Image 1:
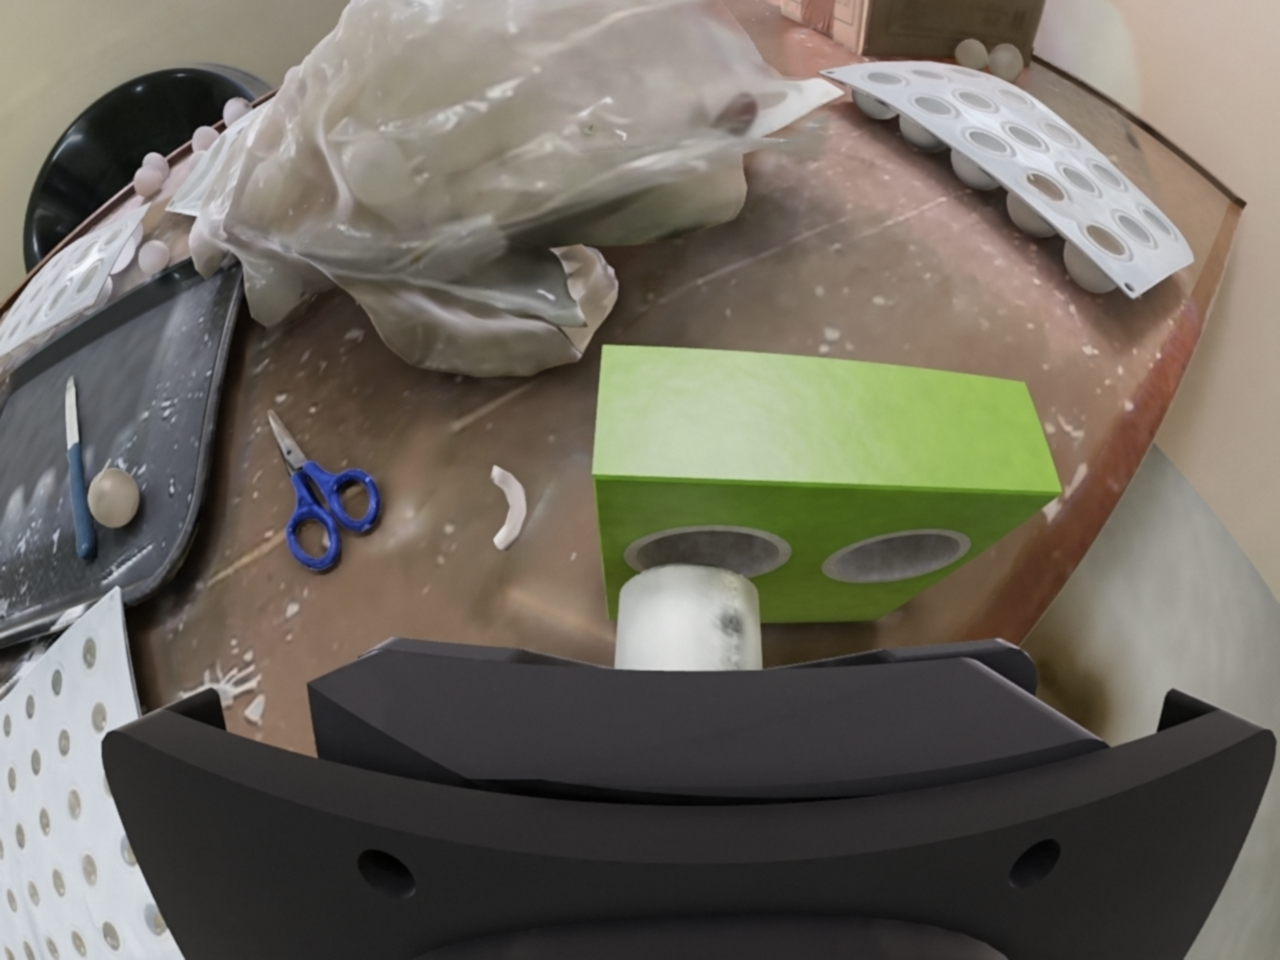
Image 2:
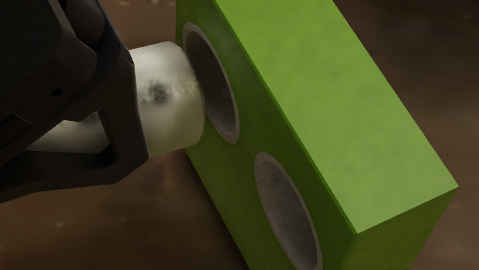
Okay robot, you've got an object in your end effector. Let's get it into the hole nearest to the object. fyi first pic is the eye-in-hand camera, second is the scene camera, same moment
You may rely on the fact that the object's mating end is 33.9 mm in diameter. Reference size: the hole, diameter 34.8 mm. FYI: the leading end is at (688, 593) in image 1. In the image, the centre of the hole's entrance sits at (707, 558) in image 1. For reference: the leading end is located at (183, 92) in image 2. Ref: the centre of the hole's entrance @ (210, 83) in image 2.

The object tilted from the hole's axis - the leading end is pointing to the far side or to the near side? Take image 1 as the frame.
far side
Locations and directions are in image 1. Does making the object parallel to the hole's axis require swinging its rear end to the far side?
yes
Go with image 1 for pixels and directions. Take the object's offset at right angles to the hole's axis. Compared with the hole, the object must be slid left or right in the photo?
Right
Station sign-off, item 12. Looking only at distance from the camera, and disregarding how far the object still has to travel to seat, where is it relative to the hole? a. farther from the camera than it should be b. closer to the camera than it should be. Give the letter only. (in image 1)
a
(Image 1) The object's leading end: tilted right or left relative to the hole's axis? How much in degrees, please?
0 degrees
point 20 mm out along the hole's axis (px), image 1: (708, 639)
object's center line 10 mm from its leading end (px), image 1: (688, 630)
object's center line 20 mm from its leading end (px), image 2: (125, 107)
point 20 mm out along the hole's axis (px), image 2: (151, 106)
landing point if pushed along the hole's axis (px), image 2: (203, 84)
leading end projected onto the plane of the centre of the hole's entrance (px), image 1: (688, 565)
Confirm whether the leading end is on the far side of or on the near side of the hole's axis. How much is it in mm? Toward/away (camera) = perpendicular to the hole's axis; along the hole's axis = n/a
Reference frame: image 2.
7.2 mm to the far side
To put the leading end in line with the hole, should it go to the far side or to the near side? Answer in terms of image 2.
near side
